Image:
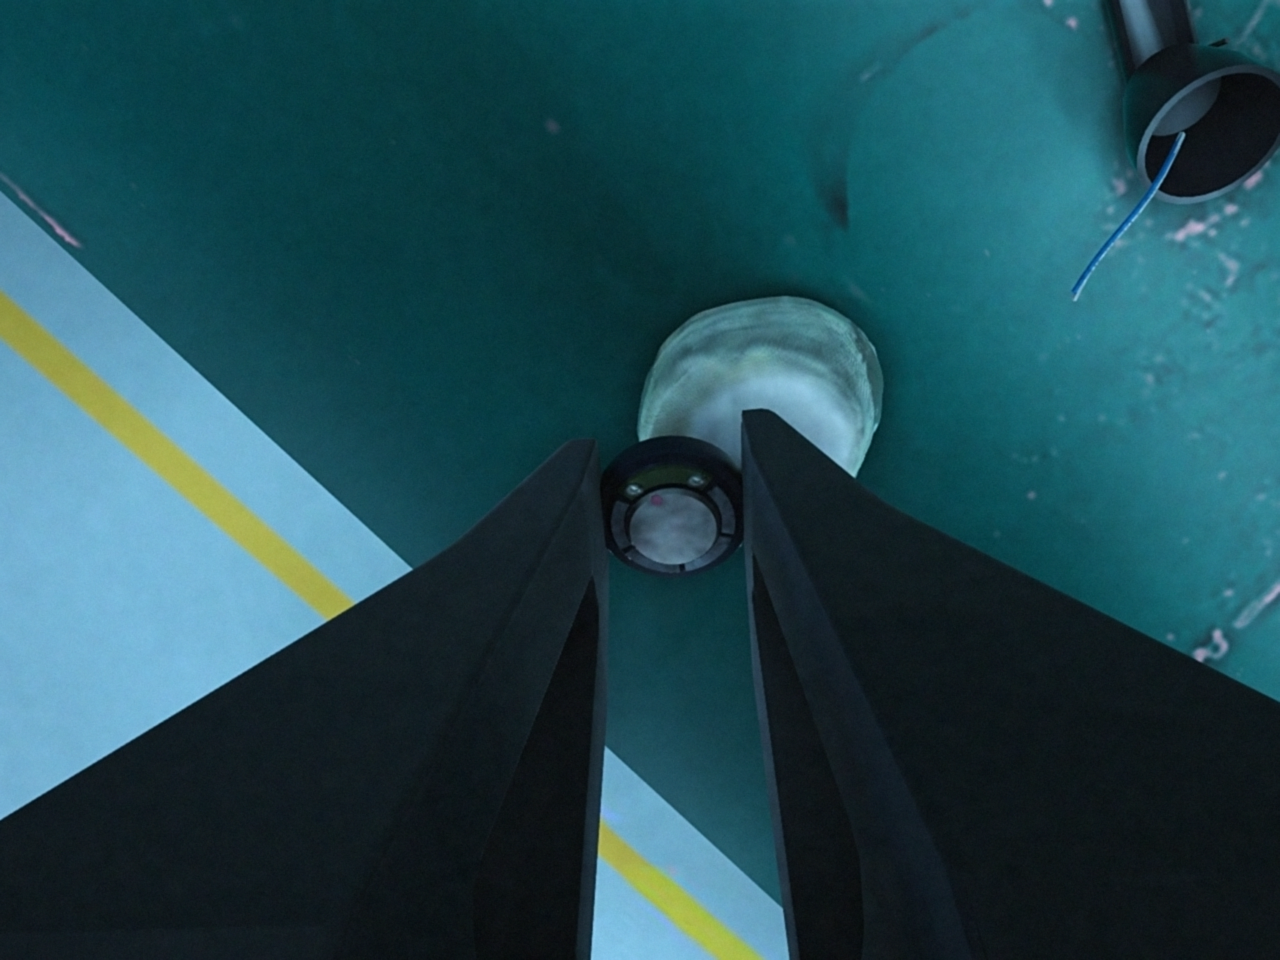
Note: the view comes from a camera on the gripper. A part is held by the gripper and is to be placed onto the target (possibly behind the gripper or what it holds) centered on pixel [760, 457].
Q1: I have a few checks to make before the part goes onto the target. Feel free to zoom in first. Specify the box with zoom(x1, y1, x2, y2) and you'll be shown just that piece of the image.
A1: zoom(410, 60, 1130, 780)
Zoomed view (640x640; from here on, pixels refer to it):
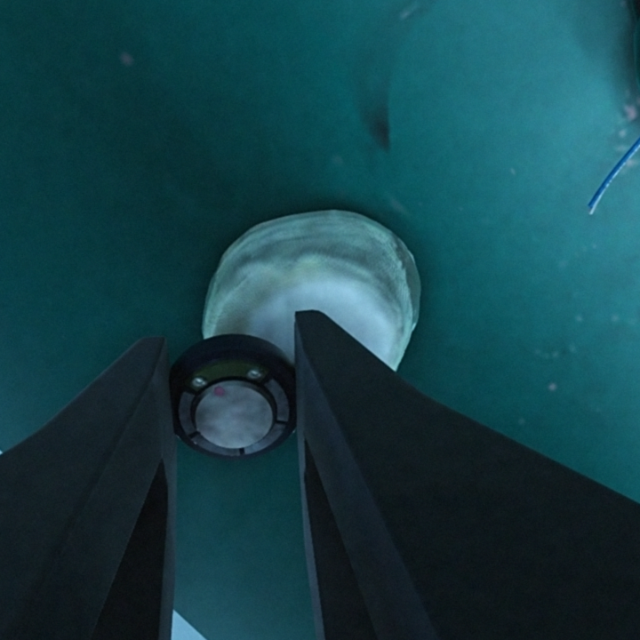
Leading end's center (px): x=233, y=392
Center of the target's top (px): x=311, y=353
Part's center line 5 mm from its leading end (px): x=233, y=417
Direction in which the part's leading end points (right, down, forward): [0.02, -0.55, 0.83]
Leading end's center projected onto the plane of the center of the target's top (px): x=233, y=378
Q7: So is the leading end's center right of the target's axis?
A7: No
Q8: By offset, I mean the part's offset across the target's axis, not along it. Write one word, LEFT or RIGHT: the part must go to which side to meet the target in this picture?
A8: RIGHT
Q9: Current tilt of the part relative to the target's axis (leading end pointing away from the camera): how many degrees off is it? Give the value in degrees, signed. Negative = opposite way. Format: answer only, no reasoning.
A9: -3.2
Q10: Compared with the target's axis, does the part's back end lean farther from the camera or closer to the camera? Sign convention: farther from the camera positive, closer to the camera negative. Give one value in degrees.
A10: 3.2
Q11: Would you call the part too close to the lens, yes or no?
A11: No
